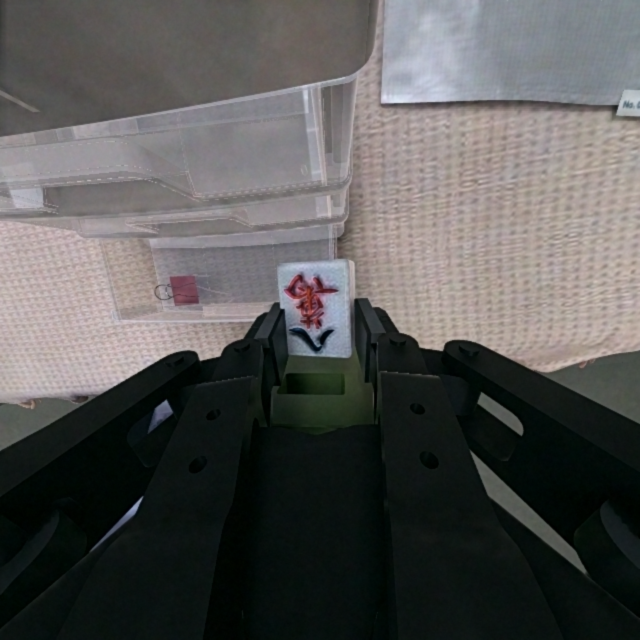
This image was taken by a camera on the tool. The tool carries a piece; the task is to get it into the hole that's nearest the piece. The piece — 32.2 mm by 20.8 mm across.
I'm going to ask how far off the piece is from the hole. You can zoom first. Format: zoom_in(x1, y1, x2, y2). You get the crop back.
zoom_in(190, 200, 410, 420)
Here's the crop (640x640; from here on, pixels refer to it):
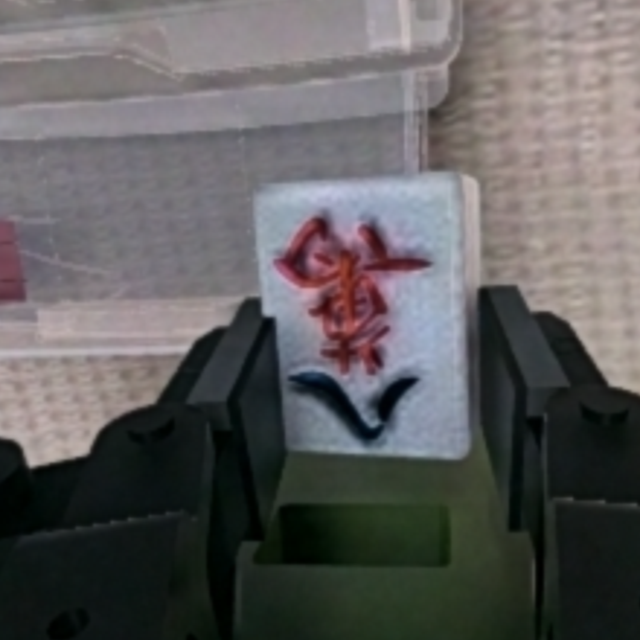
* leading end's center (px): (383, 435)
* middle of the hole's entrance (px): (356, 532)
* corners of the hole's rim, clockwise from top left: (280, 504), (448, 504), (451, 567), (248, 564)
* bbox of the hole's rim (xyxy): [248, 504, 451, 567]
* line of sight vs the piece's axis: 71 degrees
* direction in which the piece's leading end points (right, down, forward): [0.05, 0.98, 0.20]
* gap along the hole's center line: 17.8 mm
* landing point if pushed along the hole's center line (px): (387, 530)
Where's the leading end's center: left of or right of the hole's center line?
right
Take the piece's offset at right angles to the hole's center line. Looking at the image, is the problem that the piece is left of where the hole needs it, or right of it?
It's right of it.
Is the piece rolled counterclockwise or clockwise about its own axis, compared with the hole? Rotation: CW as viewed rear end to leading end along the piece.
clockwise
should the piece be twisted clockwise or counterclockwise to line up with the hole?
counterclockwise
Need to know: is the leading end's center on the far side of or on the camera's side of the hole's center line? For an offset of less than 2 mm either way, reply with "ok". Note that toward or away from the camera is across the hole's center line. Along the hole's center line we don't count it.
ok
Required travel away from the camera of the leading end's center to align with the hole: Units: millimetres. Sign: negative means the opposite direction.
0.0
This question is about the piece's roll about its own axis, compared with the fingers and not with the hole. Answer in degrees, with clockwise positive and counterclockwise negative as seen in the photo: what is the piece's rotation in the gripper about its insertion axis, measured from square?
+14°
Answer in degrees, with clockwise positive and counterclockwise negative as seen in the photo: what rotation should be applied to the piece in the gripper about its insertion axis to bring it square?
-14°
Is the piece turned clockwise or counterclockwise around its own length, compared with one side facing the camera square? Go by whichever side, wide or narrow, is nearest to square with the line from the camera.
clockwise
